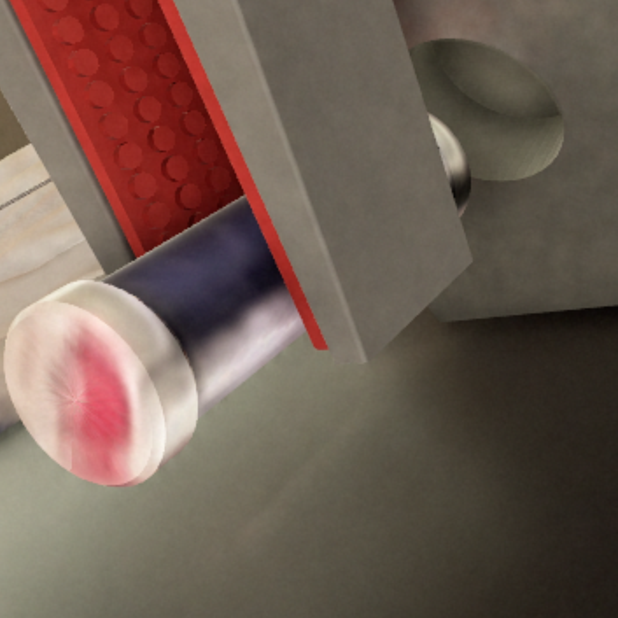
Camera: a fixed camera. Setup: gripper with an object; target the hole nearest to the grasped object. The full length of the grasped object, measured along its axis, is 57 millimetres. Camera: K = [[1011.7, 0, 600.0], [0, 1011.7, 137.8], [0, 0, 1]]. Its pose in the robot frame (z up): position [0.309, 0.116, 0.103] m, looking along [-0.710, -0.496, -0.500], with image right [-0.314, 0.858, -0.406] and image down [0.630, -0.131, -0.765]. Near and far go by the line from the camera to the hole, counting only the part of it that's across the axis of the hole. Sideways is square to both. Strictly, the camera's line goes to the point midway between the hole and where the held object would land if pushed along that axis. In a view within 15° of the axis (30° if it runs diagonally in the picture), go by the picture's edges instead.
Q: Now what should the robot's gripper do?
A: Swing the object's tail end 18 degrees to the right and 14 degrees away from the viewer, pivoting on its leading end. Move the object 3.2 mm to the right and 13.1 mm toward the viewer. Then slide it straight in.
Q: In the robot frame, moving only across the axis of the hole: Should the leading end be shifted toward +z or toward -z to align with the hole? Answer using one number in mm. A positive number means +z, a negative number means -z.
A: 4.8
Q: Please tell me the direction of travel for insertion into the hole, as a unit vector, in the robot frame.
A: [-1.00, 0.00, 0.00]
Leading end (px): x=407, y=170
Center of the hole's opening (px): x=473, y=113
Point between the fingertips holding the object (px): x=308, y=290
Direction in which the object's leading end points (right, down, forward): [0.44, -0.29, 0.85]
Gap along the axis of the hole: 4.4 mm
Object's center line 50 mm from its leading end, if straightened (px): x=204, y=465
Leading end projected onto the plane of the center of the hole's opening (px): x=421, y=150
